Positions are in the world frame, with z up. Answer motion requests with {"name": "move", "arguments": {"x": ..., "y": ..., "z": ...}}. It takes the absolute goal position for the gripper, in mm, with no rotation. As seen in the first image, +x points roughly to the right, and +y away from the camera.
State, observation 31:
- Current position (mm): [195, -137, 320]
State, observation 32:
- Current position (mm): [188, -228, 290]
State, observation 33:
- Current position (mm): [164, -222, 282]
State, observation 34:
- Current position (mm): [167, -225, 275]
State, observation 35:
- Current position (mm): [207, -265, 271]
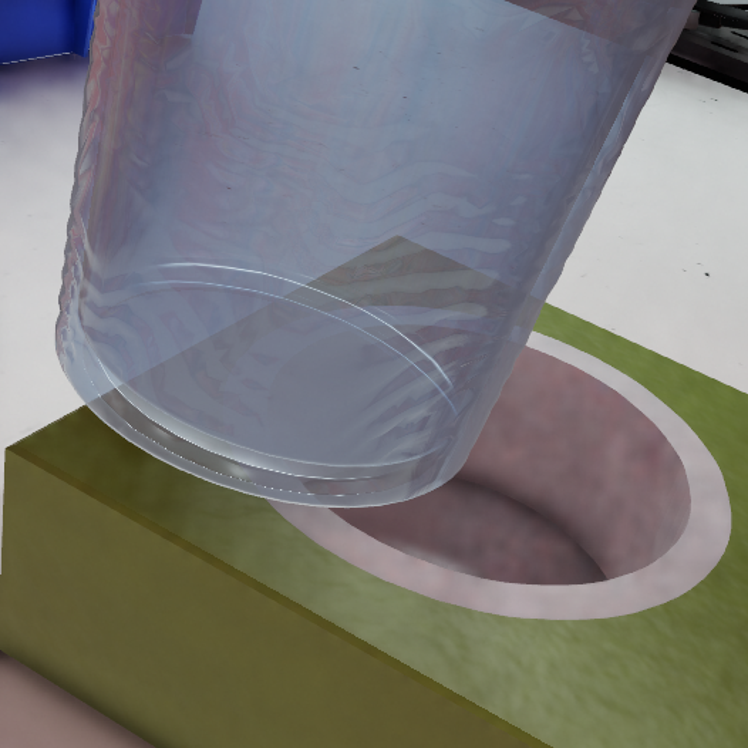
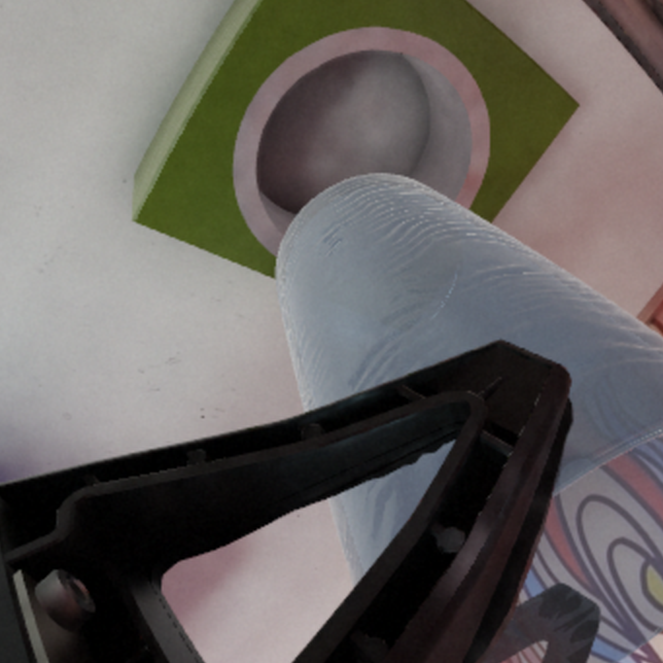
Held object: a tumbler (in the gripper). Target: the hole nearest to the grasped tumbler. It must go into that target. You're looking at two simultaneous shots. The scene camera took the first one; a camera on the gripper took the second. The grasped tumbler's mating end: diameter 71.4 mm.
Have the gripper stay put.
{"name": "move", "arguments": {"x": 207, "y": -265, "z": 271}}
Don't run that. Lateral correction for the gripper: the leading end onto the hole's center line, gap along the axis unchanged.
{"name": "move", "arguments": {"x": 244, "y": -263, "z": 271}}
